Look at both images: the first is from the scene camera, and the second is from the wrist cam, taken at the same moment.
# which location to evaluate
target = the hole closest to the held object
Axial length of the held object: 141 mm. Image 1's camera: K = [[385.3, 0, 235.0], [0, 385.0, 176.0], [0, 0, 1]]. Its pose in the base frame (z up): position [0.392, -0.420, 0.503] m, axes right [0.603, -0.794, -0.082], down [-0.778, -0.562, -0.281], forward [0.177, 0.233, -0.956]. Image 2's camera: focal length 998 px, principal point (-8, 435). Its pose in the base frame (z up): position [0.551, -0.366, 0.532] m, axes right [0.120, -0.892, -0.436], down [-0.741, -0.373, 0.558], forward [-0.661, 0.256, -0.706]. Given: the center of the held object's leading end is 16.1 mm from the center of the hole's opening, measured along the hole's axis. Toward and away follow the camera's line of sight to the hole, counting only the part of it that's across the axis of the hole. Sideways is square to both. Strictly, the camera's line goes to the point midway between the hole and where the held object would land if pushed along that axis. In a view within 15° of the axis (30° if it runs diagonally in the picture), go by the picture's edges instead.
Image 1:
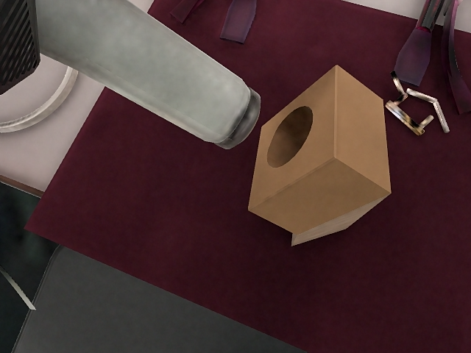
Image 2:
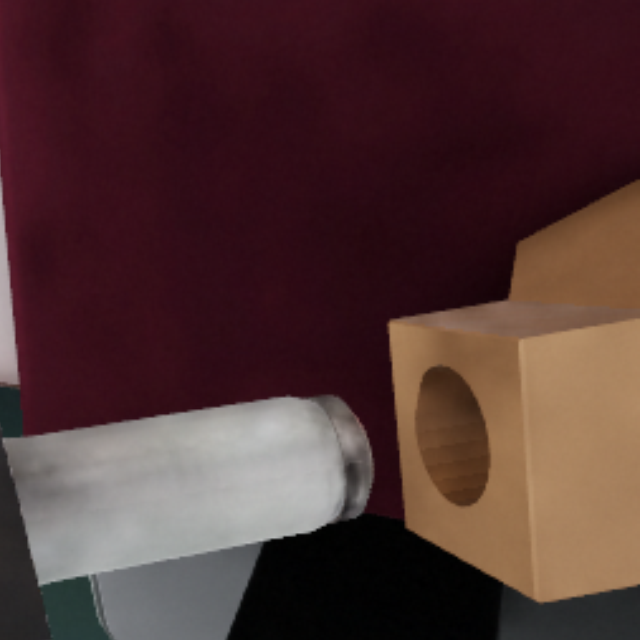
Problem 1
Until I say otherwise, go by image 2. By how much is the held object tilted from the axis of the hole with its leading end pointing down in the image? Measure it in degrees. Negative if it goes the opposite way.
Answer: 0
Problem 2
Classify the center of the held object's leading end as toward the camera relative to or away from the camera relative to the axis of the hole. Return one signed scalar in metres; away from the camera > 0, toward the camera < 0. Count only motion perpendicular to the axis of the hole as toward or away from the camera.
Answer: 0.0048
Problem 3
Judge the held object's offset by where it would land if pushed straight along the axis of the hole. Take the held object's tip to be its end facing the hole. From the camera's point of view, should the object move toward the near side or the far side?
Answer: Toward the near side.
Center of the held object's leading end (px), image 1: (246, 124)
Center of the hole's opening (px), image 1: (288, 136)
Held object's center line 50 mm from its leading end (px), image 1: (119, 46)
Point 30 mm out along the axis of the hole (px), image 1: (222, 95)
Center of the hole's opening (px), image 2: (449, 436)
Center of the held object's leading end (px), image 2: (353, 454)
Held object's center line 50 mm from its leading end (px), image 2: (88, 500)
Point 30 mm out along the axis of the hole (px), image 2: (288, 464)
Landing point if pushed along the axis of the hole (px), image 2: (437, 439)
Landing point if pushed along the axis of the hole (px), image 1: (280, 145)
